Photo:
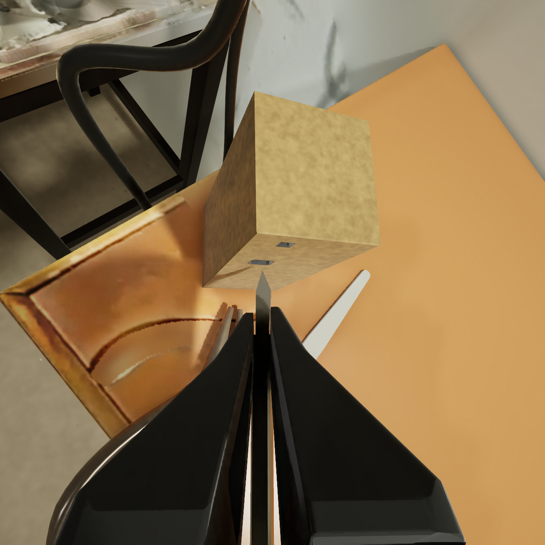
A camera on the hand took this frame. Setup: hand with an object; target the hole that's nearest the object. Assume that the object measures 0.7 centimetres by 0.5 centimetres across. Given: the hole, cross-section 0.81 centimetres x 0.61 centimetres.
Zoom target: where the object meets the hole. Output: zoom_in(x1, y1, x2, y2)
zoom_in(200, 220, 340, 360)
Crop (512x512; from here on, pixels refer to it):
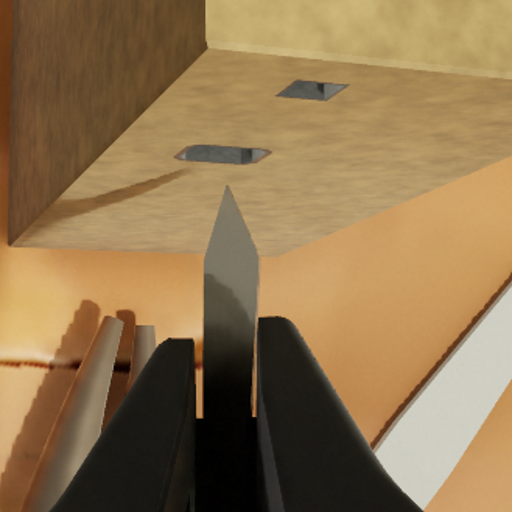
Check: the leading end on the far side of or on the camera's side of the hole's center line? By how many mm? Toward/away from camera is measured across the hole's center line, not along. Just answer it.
0.1 mm to the far side
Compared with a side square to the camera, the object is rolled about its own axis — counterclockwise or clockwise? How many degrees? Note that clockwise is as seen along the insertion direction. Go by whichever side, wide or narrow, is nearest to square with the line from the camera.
18 degrees counterclockwise
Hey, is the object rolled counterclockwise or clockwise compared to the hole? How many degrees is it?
38 degrees counterclockwise
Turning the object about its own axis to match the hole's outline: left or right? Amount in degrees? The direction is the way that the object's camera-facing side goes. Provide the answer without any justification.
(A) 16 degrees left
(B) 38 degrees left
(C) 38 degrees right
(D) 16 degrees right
C
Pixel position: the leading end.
(228, 184)
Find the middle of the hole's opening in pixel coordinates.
(222, 154)
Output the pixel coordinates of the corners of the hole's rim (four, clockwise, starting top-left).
(177, 159), (194, 145), (269, 150), (248, 164)
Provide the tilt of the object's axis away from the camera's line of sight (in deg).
77
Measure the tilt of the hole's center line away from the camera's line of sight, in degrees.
76
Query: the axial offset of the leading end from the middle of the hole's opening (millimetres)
3.2
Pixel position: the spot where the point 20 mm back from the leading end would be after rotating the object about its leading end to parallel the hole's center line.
(232, 378)
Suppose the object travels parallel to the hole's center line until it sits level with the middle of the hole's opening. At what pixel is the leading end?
(228, 154)
